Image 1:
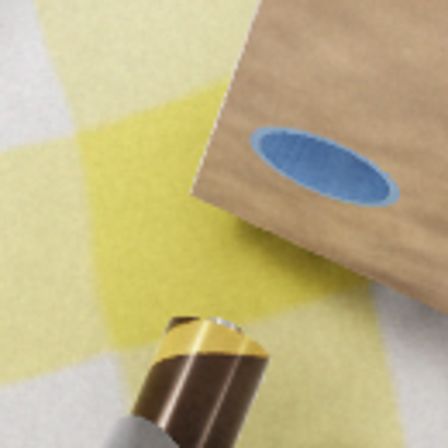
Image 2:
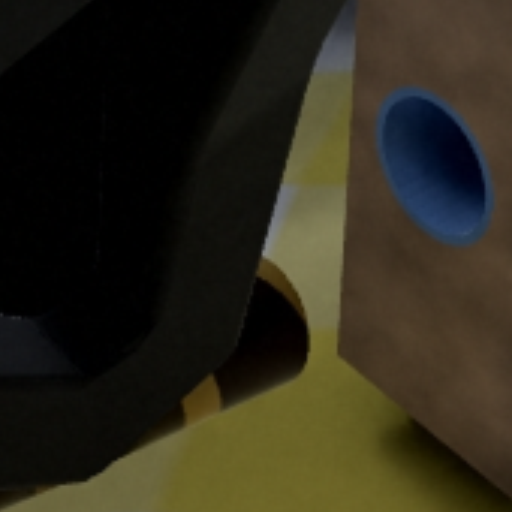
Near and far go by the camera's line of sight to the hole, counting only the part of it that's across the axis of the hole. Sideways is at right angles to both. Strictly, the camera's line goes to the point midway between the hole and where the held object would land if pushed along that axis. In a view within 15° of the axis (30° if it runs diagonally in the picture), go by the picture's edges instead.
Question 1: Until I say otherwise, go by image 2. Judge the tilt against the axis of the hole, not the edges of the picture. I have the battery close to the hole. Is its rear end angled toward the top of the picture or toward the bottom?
Top
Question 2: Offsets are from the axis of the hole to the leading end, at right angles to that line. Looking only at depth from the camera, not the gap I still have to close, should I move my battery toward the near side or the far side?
Toward the near side.
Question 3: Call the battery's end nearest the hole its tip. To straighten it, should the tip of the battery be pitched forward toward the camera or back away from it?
The tip should be pitched forward toward the camera.
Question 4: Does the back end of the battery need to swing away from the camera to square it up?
Yes
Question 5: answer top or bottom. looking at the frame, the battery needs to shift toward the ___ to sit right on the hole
top
